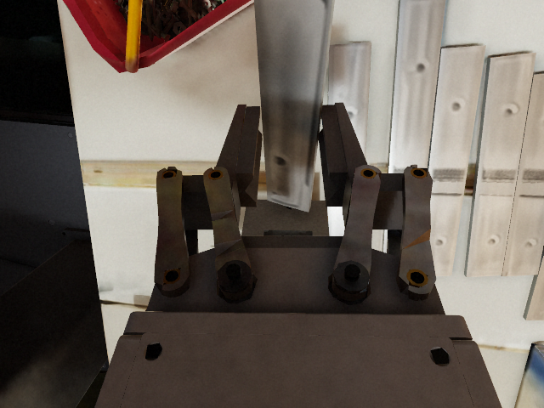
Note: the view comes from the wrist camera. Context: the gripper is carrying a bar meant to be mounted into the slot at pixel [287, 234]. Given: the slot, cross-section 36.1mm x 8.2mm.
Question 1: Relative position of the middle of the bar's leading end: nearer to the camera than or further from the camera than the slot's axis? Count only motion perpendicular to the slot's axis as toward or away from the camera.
further

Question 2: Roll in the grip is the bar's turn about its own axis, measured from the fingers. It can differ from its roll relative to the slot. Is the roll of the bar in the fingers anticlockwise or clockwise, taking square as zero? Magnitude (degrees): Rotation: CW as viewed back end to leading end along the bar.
19° clockwise

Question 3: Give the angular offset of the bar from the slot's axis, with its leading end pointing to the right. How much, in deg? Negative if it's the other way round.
-1

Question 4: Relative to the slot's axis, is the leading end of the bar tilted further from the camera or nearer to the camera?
further

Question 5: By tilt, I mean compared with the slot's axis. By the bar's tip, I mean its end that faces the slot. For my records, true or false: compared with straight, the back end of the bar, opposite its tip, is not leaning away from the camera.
True

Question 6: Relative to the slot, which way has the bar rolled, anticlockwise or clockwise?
clockwise

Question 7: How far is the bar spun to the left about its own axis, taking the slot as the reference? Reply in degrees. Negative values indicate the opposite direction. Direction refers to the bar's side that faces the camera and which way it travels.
17

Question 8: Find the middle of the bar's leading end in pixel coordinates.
(288, 203)

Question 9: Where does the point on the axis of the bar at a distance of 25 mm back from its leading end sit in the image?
(288, 183)

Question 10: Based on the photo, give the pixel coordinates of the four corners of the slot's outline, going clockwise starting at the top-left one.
(264, 229), (312, 230), (312, 239), (263, 238)

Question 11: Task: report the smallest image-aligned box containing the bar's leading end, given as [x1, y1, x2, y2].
[266, 195, 310, 212]

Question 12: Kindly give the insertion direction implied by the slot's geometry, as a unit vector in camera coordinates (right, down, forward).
[0.04, 0.70, 0.72]

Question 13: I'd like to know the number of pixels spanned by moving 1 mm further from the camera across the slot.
1.1

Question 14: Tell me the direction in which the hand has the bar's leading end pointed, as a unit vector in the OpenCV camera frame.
[0.03, 0.58, 0.82]

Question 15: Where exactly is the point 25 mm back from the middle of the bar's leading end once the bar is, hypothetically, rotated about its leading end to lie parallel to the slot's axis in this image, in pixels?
(288, 178)

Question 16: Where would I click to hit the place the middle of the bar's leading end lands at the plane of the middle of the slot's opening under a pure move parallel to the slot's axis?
(288, 215)

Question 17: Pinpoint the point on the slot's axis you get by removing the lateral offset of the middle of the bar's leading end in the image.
(287, 222)
